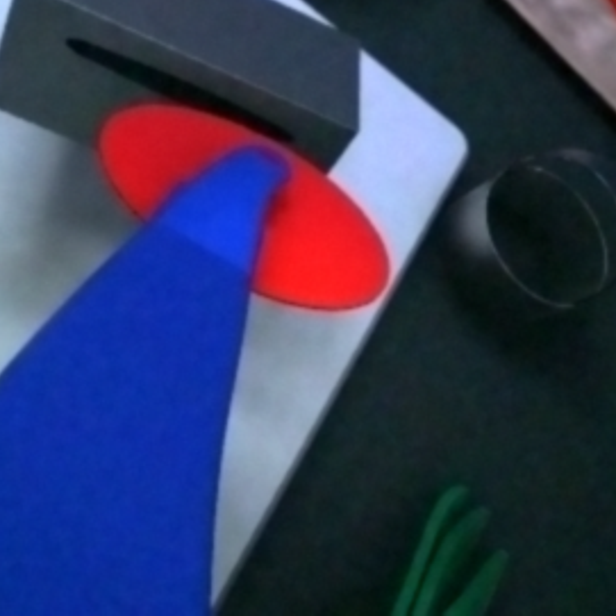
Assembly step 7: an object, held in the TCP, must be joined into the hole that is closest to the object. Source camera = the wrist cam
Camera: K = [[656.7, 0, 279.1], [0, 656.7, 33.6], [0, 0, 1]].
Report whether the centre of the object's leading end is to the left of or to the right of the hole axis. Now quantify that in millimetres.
21.6 mm right
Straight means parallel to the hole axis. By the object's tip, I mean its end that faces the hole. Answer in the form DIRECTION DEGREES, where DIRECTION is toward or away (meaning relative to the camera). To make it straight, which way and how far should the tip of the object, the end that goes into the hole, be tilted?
toward 19.4
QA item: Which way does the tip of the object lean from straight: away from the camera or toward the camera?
The tip leans 19.4° away from the camera.
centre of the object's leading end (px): x=261, y=135
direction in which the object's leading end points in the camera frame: [0.05, -0.21, 0.98]
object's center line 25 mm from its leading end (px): x=251, y=180
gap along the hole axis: 10.8 mm
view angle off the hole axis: 39.3 degrees
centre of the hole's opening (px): x=183, y=92
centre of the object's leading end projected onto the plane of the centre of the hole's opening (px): x=267, y=108
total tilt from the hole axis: 19.6 degrees
